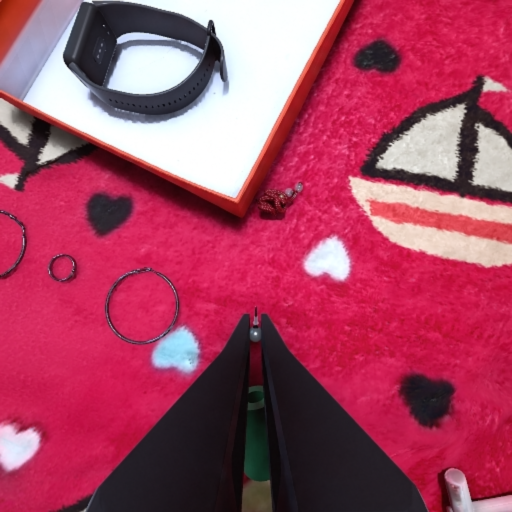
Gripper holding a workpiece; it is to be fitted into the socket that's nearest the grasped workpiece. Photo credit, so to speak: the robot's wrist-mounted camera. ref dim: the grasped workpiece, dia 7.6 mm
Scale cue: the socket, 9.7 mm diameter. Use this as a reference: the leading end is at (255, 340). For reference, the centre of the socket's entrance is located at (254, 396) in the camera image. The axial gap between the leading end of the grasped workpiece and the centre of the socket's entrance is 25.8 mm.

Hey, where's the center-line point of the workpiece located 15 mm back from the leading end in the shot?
(256, 312)

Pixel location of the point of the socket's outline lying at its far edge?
(254, 391)

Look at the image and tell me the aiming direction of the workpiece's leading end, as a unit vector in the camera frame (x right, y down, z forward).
[-0.02, 0.99, 0.15]

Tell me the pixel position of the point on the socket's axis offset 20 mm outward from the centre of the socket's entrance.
(248, 354)

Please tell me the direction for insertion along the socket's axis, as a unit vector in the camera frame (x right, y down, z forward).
[0.14, 0.99, -0.09]

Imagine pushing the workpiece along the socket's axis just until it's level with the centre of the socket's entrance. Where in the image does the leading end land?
(262, 394)

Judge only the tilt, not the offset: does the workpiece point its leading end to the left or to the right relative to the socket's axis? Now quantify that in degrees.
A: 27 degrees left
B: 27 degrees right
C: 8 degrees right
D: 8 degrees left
D

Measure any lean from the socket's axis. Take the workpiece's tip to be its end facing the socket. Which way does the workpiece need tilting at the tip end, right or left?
Right

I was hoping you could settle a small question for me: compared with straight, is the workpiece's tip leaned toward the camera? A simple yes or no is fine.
No

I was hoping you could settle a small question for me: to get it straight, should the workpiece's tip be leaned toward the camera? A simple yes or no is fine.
Yes
